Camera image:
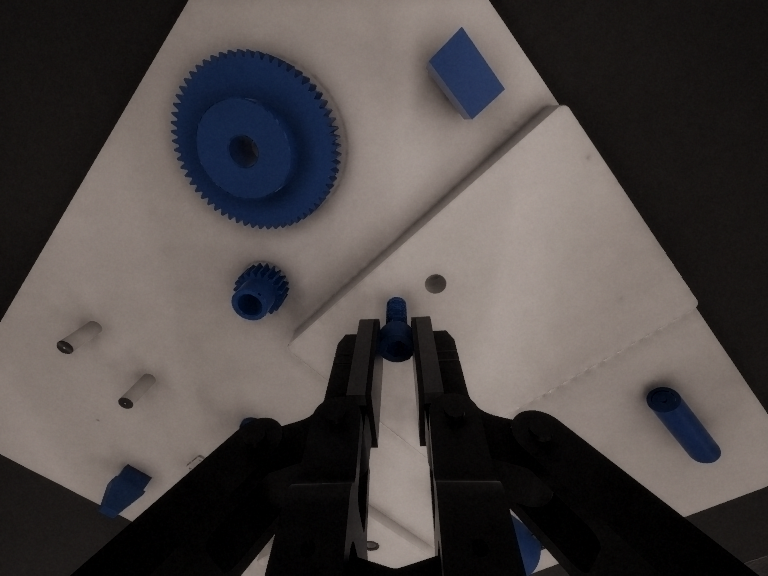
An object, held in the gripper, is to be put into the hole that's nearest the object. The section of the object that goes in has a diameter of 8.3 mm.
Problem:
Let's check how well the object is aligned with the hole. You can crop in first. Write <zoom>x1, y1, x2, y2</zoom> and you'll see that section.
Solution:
<zoom>320, 230, 490, 400</zoom>
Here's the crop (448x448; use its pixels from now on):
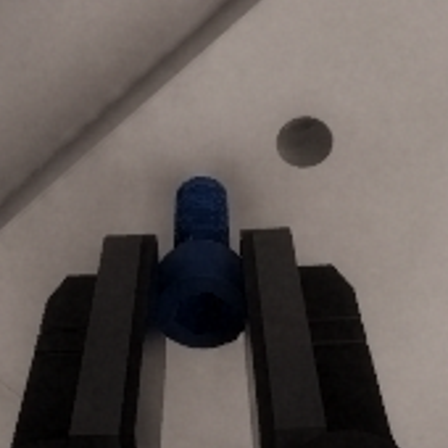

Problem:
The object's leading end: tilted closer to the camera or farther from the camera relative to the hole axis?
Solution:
Closer

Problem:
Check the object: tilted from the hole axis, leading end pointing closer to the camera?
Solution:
Yes

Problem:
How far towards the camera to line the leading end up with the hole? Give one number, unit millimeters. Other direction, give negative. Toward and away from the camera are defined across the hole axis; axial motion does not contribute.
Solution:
5.2

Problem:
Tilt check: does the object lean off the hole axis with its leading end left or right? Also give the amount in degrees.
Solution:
Left, 0.3°
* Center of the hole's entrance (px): x=304, y=142
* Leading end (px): x=201, y=196
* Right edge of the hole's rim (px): x=332, y=141
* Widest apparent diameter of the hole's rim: 56 px
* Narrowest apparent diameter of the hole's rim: 49 px
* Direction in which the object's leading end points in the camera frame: [0.04, -0.51, 0.86]
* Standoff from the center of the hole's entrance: 6.3 mm
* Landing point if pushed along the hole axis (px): x=202, y=178
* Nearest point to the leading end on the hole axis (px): x=307, y=160
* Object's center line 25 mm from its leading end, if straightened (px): x=197, y=287
